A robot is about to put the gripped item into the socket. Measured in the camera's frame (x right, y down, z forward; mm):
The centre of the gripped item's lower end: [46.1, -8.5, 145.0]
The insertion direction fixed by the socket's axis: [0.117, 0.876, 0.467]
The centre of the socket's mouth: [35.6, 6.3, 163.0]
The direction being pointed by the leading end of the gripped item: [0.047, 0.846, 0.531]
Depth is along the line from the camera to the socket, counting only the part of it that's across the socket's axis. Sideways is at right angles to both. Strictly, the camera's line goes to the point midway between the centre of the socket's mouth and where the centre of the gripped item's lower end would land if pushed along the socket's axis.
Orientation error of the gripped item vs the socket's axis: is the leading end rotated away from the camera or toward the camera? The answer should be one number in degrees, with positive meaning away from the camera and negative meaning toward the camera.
3
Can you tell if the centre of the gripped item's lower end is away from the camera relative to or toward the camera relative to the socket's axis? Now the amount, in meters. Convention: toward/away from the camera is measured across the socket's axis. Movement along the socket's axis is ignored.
Toward, 0.006 m
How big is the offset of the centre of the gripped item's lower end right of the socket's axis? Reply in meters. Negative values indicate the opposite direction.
0.015
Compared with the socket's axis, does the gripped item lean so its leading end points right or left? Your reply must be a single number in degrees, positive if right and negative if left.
-5
